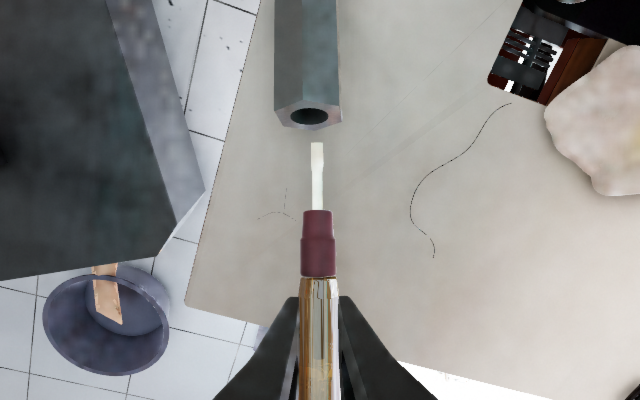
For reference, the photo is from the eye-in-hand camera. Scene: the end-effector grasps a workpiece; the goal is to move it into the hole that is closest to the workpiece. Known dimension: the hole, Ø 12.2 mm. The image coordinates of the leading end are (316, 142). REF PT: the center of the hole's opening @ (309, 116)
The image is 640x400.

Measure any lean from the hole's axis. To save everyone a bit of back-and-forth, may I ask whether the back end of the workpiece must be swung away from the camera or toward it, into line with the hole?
Toward
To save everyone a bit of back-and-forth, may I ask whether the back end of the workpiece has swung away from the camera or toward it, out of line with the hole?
Away
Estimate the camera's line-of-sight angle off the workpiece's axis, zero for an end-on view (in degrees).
73 degrees
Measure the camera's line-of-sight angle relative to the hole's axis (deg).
65 degrees
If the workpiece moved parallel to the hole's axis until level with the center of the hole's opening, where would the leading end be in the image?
(316, 120)
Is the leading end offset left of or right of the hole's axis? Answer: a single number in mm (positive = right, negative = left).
2.3
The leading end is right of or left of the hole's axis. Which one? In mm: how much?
right, 2.3 mm
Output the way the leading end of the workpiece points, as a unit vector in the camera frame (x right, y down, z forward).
[-0.01, -0.99, 0.13]
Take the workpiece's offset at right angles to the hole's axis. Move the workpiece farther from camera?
No
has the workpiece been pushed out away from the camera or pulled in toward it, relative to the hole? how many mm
pushed out away from the camera, 3.1 mm
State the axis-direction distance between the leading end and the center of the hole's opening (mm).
7.6 mm
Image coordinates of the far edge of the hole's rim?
(309, 124)
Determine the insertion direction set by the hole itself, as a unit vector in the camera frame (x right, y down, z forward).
[-0.02, -0.98, 0.21]
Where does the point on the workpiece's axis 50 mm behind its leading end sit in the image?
(318, 302)
